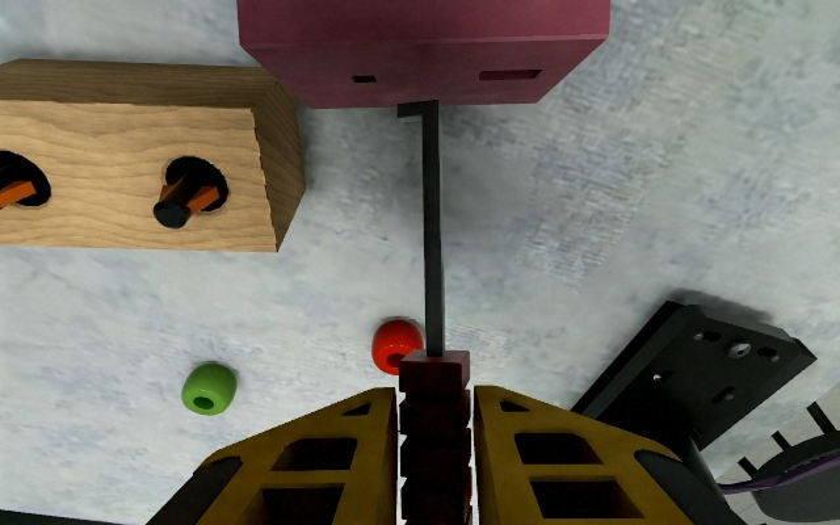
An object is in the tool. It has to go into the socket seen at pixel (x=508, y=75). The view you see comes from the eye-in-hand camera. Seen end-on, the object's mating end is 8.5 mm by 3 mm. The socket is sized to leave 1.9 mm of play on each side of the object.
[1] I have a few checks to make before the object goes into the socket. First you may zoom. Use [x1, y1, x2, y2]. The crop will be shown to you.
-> [150, 0, 630, 480]
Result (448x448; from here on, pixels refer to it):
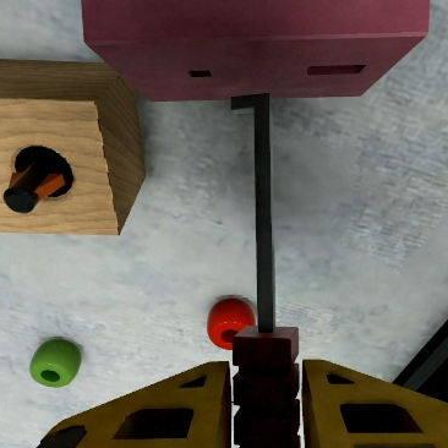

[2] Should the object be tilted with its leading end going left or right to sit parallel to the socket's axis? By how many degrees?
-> 0°

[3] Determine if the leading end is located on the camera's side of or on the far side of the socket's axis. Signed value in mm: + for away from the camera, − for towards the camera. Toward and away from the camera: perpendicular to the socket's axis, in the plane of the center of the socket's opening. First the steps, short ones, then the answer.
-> Leading end at (251, 96), socket at (334, 70)
Gap along the axis ≈ 6.3 mm
Pushed straight in, it lands at (250, 65)
Its miss has a component of 8.9 px towards the camera
Scale that way ≈ 1.36 px/mm
Offset = 8.9 / 1.36 = 6.5 mm
Final answer: -6.5

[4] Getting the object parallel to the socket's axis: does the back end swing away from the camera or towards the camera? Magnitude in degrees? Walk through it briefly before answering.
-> If it were straight, the object would be seen about 77° from end-on
It's seen about 71° from end-on
Its back end leans 77 - 71 = 6° towards the camera, so its leading end points away from the camera
Final answer: away, 6°

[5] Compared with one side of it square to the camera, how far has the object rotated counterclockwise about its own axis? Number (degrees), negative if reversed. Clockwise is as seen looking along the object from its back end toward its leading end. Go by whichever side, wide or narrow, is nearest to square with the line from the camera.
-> 14

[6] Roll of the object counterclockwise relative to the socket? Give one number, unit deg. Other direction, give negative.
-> 14

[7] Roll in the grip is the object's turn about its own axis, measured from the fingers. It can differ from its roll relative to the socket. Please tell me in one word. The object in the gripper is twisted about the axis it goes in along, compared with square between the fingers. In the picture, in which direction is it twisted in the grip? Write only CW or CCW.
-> CCW

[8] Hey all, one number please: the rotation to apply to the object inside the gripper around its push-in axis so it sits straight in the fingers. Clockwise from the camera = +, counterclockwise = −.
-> 13°

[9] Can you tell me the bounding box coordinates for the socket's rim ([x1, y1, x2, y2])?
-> [305, 64, 366, 75]

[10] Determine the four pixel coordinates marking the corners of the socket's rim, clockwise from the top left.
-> (309, 66), (366, 64), (358, 73), (305, 75)

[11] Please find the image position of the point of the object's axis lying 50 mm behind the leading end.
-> (255, 331)

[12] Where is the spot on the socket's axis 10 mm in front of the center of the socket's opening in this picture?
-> (334, 116)

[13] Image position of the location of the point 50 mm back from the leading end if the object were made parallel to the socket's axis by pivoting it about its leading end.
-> (256, 323)

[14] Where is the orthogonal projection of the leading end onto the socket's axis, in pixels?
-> (334, 99)

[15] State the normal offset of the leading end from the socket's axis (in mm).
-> 19.3 mm
